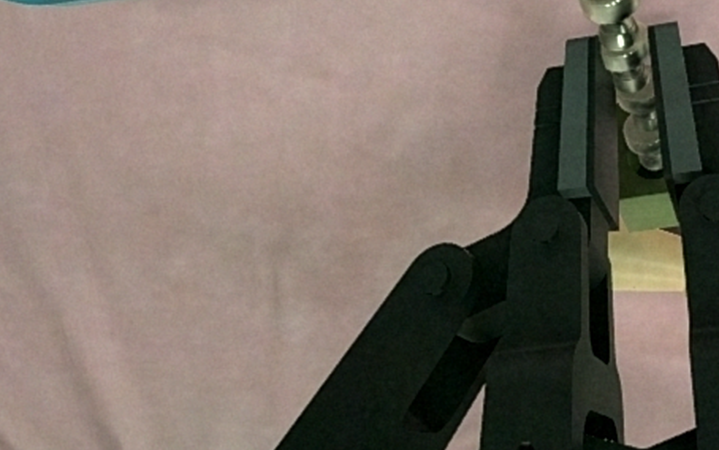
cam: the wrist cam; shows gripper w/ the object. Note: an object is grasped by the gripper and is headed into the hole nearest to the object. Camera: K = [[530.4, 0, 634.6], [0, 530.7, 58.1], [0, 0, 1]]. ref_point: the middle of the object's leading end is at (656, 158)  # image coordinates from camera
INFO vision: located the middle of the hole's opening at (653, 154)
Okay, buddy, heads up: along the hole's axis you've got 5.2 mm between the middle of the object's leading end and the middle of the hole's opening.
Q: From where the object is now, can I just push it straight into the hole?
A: Not yet. Tilt the object's back end 14 degrees toward the viewer, pivoting on its leading end. Shift the object 4 mm away from the viewer. Then slide it straight in.
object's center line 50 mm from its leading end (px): (621, 35)
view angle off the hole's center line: 21 degrees
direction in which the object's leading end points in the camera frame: [0.19, 0.68, 0.70]
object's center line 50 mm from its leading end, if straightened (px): (637, 74)
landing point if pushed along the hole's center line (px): (657, 164)
